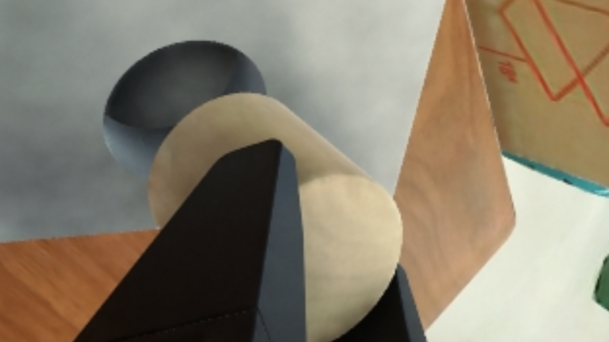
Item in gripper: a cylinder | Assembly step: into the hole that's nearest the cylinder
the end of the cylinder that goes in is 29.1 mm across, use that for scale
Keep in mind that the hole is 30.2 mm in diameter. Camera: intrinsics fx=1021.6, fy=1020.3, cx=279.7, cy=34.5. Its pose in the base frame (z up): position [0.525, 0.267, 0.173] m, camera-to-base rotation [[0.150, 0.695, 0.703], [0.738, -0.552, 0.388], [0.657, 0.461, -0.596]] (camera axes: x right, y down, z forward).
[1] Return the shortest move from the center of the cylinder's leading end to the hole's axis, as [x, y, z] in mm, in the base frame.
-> [-1.3, -1.8, -0.9]

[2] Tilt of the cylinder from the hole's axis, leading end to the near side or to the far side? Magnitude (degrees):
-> far side, 3 degrees

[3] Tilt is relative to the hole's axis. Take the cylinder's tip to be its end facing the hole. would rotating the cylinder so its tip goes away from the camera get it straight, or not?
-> no

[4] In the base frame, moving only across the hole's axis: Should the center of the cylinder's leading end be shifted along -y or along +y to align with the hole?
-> -y

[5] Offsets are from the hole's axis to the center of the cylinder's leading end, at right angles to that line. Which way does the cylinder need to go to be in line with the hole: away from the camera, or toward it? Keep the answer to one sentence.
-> It needs to go toward the camera.

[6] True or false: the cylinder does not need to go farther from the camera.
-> True

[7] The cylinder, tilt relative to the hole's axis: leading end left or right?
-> left

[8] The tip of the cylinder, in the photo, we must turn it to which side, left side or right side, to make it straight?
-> right

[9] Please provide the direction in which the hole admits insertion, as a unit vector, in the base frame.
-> [0.19, 0.33, -0.92]

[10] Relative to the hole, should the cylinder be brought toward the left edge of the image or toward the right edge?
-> It should be brought toward the left edge.

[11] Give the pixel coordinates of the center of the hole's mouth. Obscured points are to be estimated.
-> (187, 113)

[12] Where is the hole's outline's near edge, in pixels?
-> (155, 50)

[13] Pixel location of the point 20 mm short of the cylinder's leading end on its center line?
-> (286, 231)

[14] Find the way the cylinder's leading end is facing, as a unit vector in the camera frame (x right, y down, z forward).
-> [-0.48, -0.34, 0.81]

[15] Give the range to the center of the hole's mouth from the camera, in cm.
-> 18.4 cm

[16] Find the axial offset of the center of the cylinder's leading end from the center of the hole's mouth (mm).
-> 17.6 mm

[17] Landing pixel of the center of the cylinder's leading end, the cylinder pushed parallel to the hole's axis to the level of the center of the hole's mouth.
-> (199, 115)
